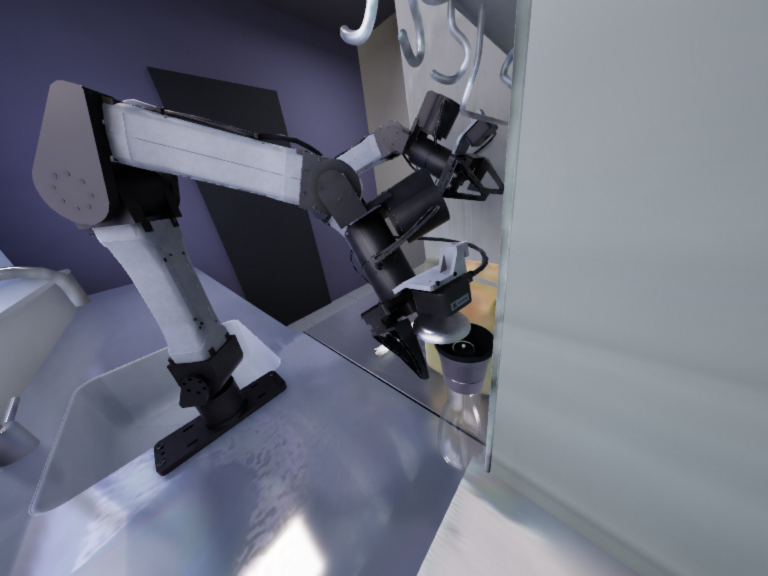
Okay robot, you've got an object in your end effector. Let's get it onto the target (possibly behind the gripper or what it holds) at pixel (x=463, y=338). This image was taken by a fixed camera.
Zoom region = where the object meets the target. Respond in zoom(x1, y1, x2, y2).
zoom(340, 230, 530, 420)
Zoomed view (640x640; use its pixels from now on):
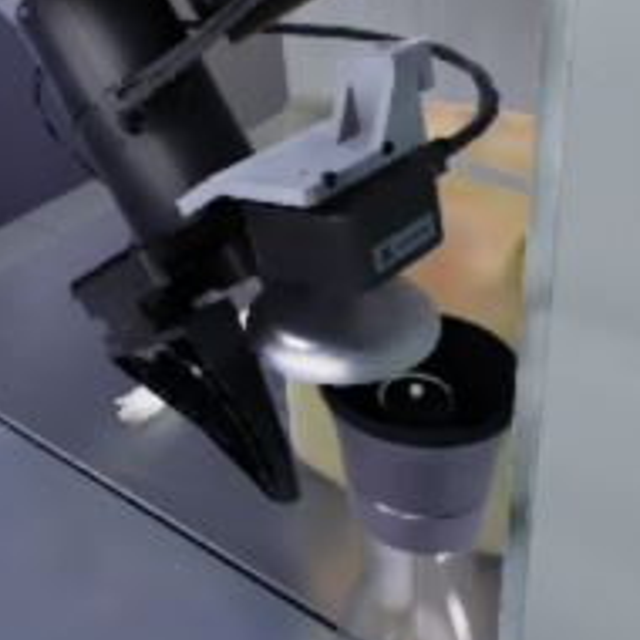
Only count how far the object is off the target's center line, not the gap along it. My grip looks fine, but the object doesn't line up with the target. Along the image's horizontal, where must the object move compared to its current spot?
To the right of it.
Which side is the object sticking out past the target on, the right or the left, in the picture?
left
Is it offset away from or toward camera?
Away
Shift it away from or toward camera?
Toward
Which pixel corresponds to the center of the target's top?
[416, 364]
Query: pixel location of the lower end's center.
[339, 323]
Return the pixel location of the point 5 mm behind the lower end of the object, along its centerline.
[338, 310]
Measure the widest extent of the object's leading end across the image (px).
196 px
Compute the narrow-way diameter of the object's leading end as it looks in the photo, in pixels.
112 px
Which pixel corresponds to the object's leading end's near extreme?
[336, 385]
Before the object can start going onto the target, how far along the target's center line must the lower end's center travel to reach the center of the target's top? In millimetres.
3.7 mm
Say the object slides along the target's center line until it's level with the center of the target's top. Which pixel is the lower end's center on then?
[340, 332]
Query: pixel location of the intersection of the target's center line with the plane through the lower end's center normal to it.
[416, 354]
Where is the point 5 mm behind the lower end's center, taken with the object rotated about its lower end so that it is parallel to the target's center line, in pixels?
[339, 310]
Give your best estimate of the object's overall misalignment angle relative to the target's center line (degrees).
2°
